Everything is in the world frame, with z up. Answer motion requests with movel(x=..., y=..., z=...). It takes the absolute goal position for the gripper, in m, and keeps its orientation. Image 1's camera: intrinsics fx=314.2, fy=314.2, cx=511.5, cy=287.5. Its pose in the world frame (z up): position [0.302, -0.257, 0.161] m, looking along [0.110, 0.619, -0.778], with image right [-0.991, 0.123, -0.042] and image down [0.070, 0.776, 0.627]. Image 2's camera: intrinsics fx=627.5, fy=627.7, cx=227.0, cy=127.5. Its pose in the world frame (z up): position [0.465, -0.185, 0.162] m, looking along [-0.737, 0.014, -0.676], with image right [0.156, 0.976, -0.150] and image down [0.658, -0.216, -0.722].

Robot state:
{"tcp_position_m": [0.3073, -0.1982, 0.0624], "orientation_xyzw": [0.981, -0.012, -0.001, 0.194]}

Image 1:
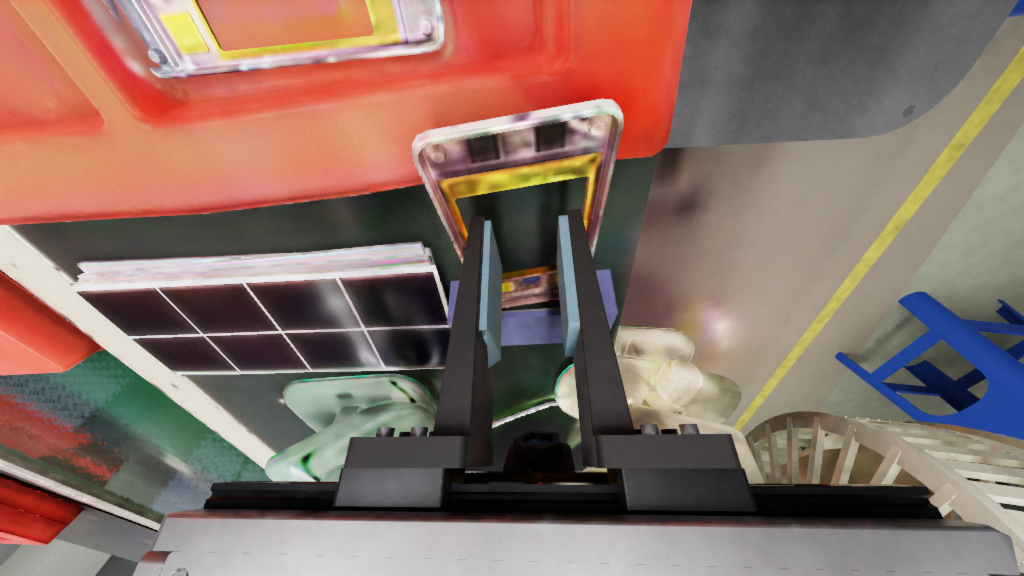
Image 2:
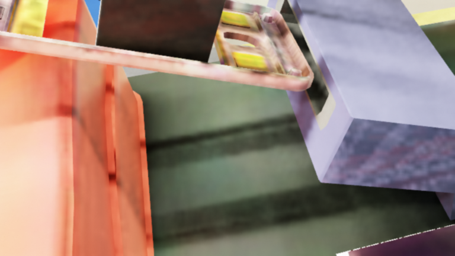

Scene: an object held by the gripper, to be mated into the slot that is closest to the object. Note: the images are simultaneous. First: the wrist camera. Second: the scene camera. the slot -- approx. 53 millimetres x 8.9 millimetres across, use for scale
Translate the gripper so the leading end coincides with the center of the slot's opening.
movel(x=0.3094, y=-0.1968, z=0.0619)
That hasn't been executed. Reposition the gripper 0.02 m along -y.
movel(x=0.3073, y=-0.2182, z=0.0624)
